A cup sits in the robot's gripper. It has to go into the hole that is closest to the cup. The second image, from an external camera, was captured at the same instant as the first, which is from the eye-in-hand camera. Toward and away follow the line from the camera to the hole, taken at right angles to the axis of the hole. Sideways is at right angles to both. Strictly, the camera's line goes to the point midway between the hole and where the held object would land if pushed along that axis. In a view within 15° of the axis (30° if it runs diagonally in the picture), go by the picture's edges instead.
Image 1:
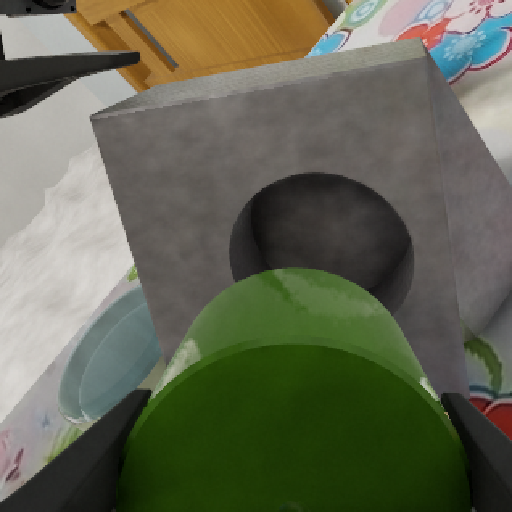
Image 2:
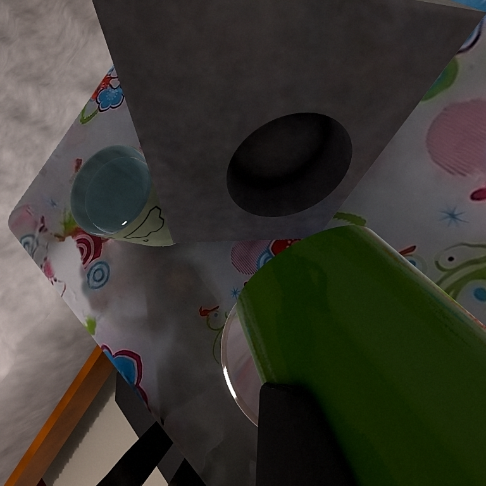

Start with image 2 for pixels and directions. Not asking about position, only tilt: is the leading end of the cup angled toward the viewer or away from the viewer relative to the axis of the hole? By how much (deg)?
7 degrees away

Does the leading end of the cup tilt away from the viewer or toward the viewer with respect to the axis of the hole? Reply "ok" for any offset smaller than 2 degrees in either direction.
Away

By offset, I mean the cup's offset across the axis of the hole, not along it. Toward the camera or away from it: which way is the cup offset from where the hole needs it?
Away

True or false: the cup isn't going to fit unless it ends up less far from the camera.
True

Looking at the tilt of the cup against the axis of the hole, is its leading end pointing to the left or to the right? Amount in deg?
17 degrees left

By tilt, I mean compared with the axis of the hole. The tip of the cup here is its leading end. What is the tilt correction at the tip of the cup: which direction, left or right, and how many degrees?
Right, 17°

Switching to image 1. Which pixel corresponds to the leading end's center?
x=294, y=387

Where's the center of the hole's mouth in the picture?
x=319, y=261

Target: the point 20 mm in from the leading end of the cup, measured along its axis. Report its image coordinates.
x=294, y=431

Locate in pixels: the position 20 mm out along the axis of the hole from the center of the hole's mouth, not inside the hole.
x=309, y=297

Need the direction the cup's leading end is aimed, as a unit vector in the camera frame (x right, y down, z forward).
[0.00, -0.07, 1.00]

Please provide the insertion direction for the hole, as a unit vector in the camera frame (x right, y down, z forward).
[0.16, -0.34, 0.93]

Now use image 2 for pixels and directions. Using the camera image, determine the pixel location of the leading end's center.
x=308, y=285

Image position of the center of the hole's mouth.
x=287, y=178

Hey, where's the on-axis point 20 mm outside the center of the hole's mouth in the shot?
x=299, y=213

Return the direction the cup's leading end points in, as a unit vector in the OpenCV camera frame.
[-0.33, -0.67, 0.66]

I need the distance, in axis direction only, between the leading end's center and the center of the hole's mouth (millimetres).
45.7

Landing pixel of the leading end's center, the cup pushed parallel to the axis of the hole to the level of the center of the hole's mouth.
x=280, y=190

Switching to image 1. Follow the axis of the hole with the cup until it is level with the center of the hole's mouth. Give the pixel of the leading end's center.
x=320, y=284
